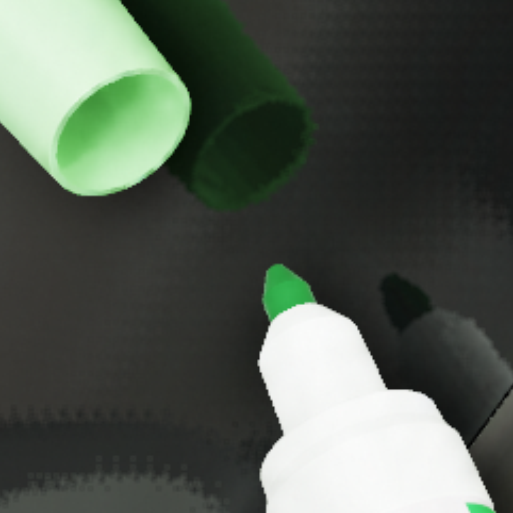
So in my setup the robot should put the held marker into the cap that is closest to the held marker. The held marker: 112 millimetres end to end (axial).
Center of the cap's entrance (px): (122, 133)
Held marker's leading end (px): (275, 269)
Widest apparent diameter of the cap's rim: 145 px
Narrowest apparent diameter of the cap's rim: 95 px
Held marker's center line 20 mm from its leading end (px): (353, 453)
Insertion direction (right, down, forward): [-0.62, -0.61, 0.49]
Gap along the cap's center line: 23.8 mm
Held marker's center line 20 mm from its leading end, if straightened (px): (406, 418)
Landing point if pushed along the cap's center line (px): (141, 116)

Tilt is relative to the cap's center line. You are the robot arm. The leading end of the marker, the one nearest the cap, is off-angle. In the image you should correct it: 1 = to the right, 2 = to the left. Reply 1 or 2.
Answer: 2

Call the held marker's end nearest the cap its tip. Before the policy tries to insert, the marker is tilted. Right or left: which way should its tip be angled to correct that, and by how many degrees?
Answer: Left, 15 degrees
